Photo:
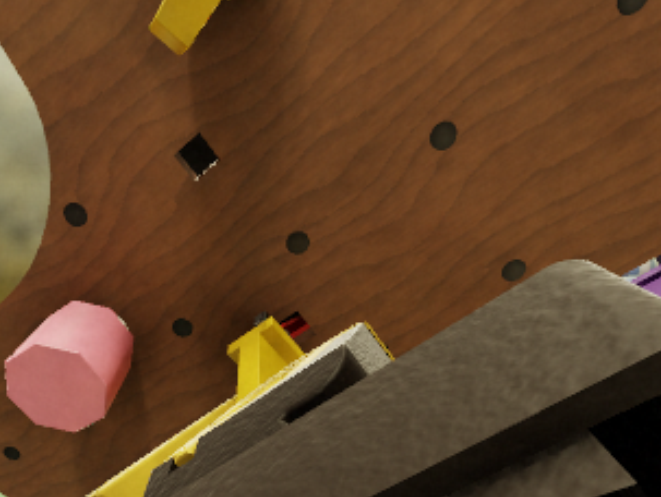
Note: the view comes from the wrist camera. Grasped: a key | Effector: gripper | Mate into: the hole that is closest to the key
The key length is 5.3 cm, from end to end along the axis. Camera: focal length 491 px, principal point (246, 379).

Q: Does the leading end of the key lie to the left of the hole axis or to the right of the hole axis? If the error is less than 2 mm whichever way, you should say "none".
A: none
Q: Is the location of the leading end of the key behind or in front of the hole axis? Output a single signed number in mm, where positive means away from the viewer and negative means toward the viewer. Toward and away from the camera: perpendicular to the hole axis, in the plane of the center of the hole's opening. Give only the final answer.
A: -2.5
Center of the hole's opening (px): (280, 339)
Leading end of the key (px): (276, 333)
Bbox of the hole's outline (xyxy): [246, 310, 315, 366]
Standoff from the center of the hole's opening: 1.1 mm
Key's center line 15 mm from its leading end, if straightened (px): (277, 361)
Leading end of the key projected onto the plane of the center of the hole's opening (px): (276, 331)
